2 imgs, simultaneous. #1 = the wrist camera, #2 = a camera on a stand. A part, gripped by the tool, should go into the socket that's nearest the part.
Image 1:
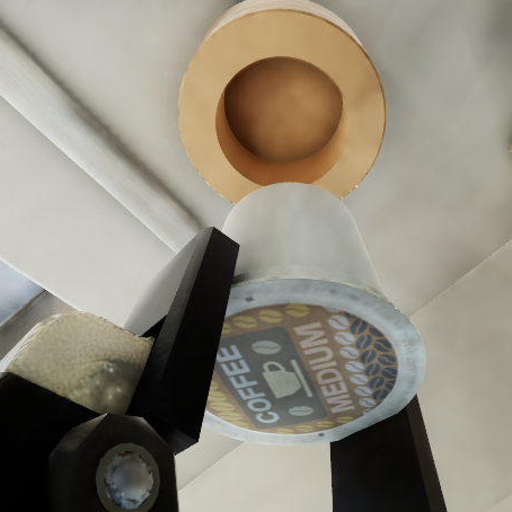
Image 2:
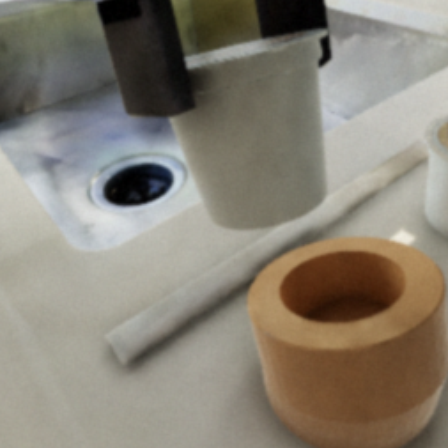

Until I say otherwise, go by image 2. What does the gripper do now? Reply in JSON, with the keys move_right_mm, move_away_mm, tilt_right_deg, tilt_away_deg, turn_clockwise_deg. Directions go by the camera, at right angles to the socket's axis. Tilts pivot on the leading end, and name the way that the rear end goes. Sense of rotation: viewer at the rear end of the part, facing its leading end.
{"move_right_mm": 17.6, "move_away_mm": 3.9, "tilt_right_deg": 0, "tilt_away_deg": 1, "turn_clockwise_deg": 0}
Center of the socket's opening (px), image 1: (282, 129)
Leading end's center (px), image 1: (290, 241)
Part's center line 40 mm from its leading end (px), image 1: (292, 358)
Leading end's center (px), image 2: (267, 202)
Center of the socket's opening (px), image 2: (340, 282)
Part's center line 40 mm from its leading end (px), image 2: (236, 68)
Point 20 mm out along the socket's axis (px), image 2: (331, 228)
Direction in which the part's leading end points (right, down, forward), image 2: [0.22, 0.92, 0.34]
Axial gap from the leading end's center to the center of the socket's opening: 34.4 mm
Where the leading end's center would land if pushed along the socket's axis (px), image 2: (288, 298)
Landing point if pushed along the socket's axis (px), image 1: (290, 182)
